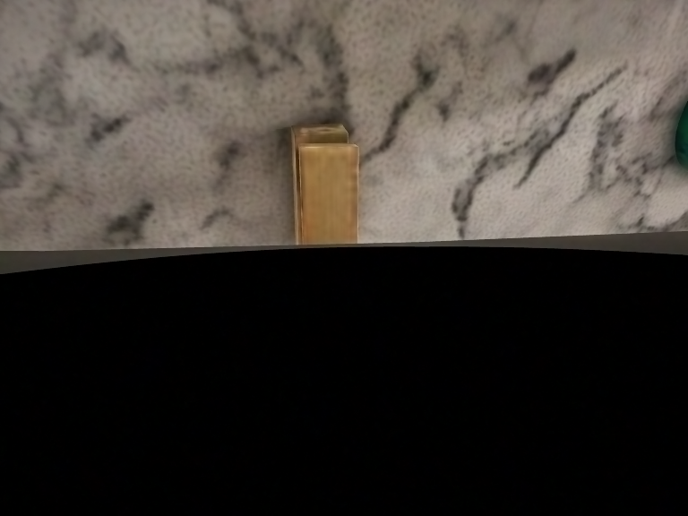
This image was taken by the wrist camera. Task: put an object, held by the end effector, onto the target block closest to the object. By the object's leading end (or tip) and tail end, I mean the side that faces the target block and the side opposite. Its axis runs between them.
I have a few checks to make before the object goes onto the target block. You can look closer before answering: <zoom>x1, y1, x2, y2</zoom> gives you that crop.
<zoom>190, 60, 430, 300</zoom>
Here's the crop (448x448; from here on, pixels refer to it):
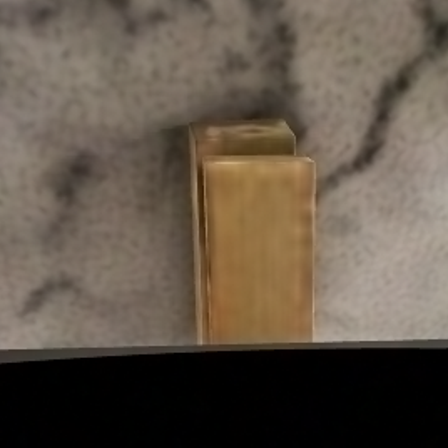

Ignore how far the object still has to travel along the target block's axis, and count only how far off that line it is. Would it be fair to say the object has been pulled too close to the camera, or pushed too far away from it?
pushed

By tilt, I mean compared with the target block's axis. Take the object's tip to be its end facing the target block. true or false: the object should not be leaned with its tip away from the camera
true

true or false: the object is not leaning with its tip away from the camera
false

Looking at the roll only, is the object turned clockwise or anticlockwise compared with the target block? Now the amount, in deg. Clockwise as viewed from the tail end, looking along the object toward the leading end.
Clockwise, 1°

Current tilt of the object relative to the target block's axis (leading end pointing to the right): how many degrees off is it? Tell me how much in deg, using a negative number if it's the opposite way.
0
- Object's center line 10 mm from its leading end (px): [260, 316]
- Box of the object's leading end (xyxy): [202, 154, 305, 438]
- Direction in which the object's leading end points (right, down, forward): [-0.14, -0.36, 0.92]
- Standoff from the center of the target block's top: 0.012 m
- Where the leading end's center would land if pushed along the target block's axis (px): [248, 282]
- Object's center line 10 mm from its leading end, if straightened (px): [264, 324]
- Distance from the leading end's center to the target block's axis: 0.002 m
